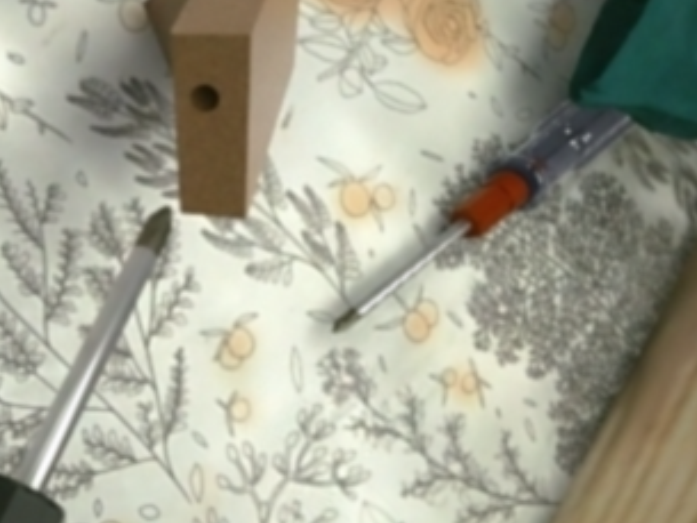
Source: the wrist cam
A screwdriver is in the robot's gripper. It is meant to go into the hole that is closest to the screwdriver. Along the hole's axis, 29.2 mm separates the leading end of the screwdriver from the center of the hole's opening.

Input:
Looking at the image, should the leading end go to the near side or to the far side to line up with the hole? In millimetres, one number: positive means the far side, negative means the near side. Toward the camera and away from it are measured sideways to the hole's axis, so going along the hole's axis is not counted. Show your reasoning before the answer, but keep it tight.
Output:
Leading end at [168, 207], hole at [204, 98]
Gap along the axis ≈ 29.2 mm
Pushed straight in, it lands at [212, 102]
Its miss has a component of 0.8 px to the far side
Scale that way ≈ 5.44 px/mm
Offset = 0.8 / 5.44 = 0.1 mm
Answer: -0.1
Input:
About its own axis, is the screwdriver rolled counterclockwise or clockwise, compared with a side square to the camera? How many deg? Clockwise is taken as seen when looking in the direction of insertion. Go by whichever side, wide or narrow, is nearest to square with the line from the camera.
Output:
Counterclockwise, 24°
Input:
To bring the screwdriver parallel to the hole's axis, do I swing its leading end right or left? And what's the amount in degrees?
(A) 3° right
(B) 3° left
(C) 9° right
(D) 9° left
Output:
B
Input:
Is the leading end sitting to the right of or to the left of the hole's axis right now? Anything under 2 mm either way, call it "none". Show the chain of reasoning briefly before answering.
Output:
Leading end at [168, 207], hole at [204, 98]
Gap along the axis ≈ 29.2 mm
Pushed straight in, it lands at [212, 102]
Its miss has a component of 9.0 px right
Scale that way ≈ 5.96 px/mm
Offset = 9.0 / 5.96 = 1.5 mm
Answer: none
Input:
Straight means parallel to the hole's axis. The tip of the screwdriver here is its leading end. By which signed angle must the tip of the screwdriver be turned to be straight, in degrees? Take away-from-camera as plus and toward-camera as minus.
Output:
+16°
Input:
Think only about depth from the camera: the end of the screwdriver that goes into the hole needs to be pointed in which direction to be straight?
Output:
Away from the camera
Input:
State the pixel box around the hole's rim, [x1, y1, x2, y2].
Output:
[190, 84, 219, 111]
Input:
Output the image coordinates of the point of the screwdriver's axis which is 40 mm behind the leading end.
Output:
[45, 452]
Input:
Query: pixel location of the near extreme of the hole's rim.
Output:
[210, 85]
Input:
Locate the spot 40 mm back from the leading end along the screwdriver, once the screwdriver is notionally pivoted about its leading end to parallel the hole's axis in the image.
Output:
[75, 426]
